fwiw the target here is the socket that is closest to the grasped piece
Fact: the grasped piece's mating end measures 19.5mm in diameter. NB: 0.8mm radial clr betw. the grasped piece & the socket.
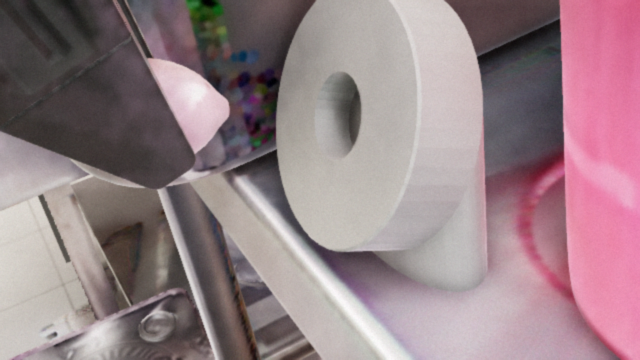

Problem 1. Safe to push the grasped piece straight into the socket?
Not yet. Swing the grasped piece's rear end 7 degrees up in the image and 3 degrees toward the camera, pivoting on its leading end. Then slide it straight in.
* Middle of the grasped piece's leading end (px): (228, 108)
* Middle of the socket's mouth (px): (336, 116)
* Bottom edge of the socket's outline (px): (333, 160)
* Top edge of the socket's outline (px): (340, 71)
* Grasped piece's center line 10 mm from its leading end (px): (184, 111)
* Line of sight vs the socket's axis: 59 degrees
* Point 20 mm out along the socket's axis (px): (260, 110)
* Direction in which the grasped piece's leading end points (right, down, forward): [0.89, -0.10, 0.45]
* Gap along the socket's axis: 27.8 mm
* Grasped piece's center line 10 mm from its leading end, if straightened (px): (185, 105)
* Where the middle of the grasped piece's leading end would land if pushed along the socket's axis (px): (336, 116)
